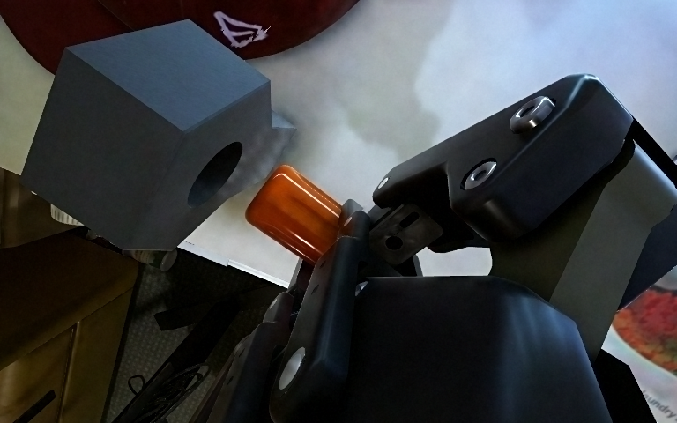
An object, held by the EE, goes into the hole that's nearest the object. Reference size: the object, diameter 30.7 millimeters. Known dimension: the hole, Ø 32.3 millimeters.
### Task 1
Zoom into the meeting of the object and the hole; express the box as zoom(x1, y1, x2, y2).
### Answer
zoom(140, 70, 410, 340)
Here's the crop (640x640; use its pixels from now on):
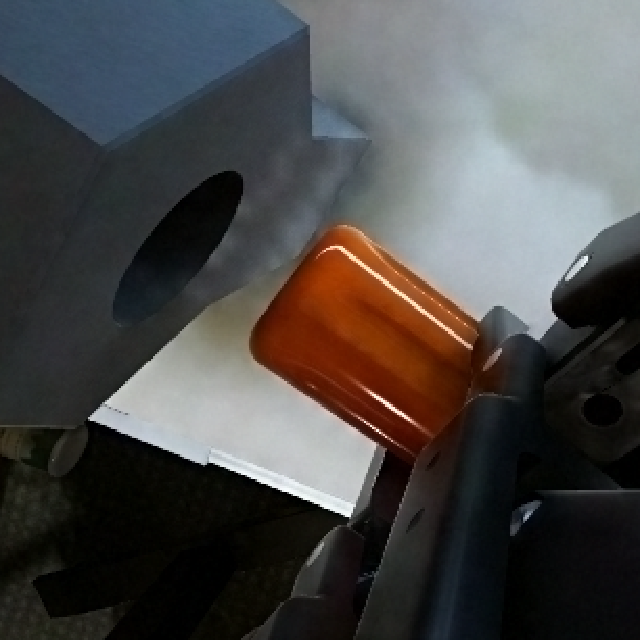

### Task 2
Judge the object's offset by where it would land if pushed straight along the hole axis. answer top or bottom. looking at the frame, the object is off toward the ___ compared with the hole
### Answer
top

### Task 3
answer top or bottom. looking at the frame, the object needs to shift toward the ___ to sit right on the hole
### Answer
bottom

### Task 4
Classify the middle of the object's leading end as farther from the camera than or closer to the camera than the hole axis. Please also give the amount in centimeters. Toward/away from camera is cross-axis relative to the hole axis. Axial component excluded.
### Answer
Farther, 0.91 cm

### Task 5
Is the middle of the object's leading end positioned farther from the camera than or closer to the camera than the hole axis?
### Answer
Farther

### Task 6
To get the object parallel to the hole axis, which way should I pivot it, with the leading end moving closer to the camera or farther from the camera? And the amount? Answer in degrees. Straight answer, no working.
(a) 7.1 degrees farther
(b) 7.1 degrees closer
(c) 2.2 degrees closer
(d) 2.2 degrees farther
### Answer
a

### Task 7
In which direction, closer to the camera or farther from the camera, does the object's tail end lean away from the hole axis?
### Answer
Farther

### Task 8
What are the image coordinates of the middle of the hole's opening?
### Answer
[182, 249]

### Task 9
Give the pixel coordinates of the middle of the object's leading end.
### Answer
[289, 281]

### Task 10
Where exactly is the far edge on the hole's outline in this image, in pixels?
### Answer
[205, 263]

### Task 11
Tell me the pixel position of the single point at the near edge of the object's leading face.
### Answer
[287, 278]

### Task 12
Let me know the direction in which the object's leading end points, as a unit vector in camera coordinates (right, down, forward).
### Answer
[-0.78, -0.59, -0.21]

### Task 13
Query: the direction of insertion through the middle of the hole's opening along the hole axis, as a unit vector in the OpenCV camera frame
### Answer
[-0.81, -0.58, -0.09]

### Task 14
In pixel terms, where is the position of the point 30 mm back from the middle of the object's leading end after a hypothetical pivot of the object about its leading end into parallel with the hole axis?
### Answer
[420, 375]

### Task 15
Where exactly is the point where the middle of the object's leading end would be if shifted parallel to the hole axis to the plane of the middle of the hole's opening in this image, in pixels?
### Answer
[216, 230]

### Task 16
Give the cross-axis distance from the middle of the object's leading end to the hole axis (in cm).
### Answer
1.10 cm
